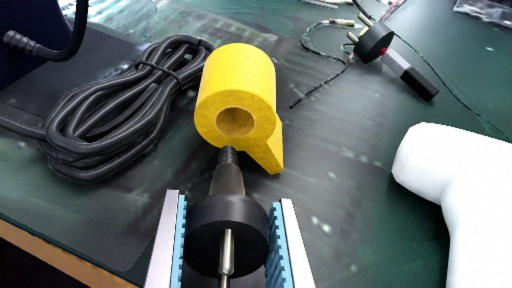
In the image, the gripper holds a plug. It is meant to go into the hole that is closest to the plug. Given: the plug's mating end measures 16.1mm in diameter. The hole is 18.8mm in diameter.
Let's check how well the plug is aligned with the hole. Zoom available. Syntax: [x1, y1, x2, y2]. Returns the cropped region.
[130, 70, 310, 250]
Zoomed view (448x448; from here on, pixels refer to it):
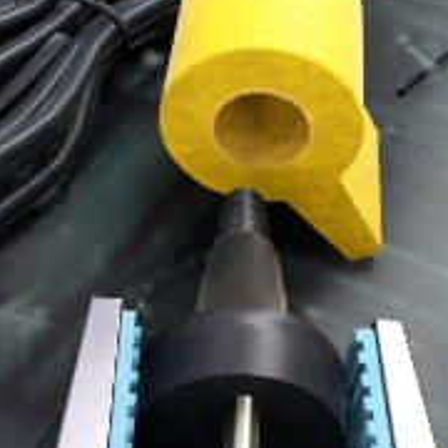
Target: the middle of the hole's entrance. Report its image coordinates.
[261, 130]
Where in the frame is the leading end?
[244, 196]
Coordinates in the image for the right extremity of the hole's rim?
[309, 134]
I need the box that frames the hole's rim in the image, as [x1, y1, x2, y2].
[213, 92, 309, 165]
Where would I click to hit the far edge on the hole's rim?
[257, 165]
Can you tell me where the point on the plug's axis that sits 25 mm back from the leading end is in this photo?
[242, 276]
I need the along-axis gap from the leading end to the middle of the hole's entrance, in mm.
6.9
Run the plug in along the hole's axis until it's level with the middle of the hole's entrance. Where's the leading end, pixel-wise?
[246, 172]
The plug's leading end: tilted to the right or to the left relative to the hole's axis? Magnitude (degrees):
3° left
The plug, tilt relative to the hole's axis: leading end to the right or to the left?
left
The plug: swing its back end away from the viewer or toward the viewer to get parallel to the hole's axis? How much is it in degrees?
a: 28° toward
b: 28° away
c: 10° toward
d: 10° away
d
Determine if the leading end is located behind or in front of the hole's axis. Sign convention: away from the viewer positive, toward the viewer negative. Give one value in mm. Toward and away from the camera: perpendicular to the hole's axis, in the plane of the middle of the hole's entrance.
11.9
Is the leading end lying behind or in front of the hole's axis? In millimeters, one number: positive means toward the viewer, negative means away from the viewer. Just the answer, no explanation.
-11.9
